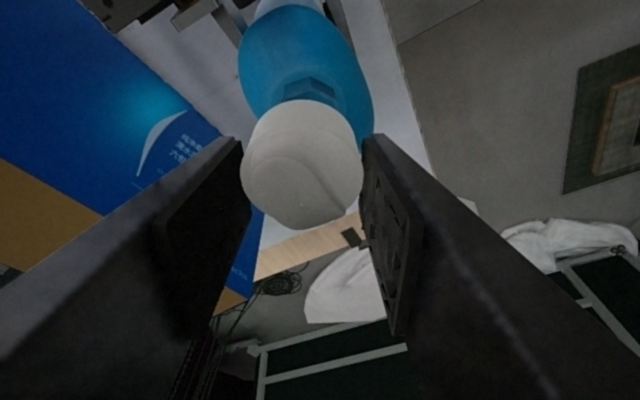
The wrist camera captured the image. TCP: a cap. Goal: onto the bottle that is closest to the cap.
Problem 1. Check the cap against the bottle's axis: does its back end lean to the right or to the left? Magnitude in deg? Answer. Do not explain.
2 deg left
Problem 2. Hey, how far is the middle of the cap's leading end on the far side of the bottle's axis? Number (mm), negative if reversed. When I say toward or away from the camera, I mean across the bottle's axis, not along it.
-2.2
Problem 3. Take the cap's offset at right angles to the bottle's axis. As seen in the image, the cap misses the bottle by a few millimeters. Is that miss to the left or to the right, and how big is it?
To the left, 1.8 mm
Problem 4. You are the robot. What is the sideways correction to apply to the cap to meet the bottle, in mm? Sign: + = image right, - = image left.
+1.8 mm
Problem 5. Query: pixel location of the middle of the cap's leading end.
[303, 150]
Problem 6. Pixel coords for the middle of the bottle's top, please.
[308, 123]
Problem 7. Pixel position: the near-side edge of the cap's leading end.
[301, 99]
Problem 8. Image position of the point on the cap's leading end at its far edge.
[305, 190]
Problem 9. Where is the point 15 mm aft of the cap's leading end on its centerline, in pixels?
[302, 180]
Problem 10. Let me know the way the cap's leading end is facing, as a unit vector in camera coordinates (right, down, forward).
[-0.01, -0.67, 0.75]
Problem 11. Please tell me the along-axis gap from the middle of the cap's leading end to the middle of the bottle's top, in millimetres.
24.1
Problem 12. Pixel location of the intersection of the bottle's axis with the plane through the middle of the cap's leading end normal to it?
[310, 156]
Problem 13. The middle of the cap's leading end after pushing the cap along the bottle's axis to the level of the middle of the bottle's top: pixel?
[303, 117]
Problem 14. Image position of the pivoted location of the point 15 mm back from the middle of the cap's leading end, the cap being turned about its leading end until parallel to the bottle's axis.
[304, 179]
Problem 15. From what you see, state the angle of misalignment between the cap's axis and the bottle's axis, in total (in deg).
3
